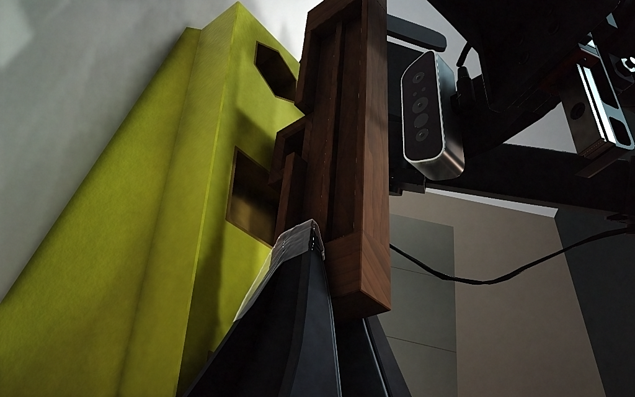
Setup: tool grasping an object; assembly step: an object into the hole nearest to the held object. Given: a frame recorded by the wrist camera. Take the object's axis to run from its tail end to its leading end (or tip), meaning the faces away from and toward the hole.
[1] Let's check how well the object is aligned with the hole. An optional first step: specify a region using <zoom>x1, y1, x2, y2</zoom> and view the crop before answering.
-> <zoom>190, 40, 480, 330</zoom>
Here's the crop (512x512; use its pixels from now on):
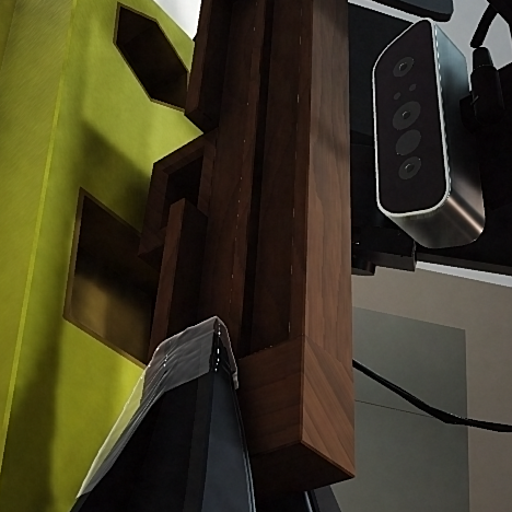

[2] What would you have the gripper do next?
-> Tilt the object's tail end 5° farther from the camera, pivoting on its leading end. Twist it 2° counterclockwise, as seen from its tail end. Move the object 4 mm down in the image and 24 mm closer to the camera. Then push it straight in.

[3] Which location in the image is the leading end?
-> (193, 246)

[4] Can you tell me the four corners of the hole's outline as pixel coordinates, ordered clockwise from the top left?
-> (84, 194), (192, 277), (189, 393), (69, 315)

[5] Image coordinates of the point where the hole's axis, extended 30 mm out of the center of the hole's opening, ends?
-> (253, 235)

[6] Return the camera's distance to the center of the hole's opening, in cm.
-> 19.3 cm

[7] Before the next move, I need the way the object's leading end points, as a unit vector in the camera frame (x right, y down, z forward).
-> [-0.76, 0.36, 0.55]

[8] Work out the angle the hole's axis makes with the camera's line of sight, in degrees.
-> 56°

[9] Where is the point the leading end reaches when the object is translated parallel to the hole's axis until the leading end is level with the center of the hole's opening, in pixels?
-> (182, 252)

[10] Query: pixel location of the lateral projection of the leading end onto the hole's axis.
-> (149, 288)

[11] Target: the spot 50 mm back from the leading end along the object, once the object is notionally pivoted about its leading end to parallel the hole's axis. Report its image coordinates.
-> (383, 147)
